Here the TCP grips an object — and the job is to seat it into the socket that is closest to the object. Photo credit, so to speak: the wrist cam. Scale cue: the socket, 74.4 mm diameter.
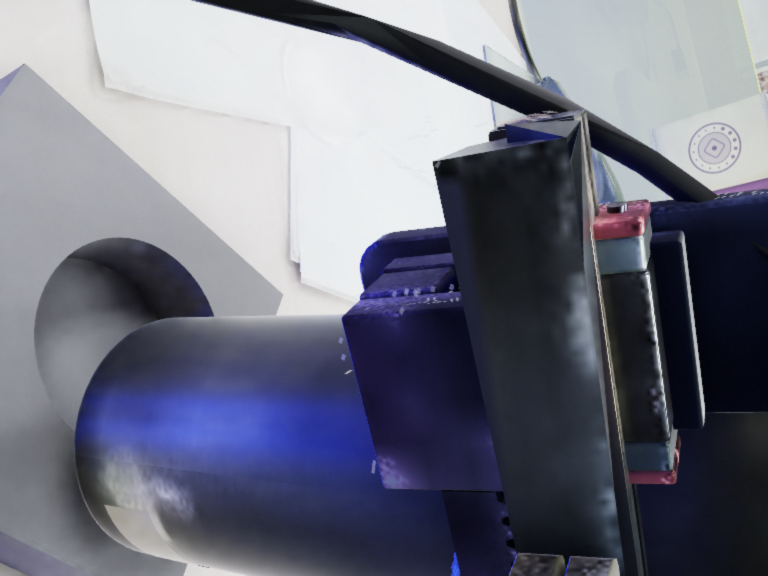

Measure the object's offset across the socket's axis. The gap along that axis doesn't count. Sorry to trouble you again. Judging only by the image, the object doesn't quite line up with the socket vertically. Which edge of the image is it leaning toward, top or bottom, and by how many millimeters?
Bottom, 29.9 mm

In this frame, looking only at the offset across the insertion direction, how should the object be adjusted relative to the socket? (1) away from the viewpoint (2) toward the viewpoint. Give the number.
1

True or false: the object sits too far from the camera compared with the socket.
False

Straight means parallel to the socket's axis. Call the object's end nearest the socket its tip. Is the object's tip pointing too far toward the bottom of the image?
No

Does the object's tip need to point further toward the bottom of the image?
Yes

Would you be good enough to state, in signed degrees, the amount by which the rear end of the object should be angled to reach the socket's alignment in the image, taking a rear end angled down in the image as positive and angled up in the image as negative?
-10.3°
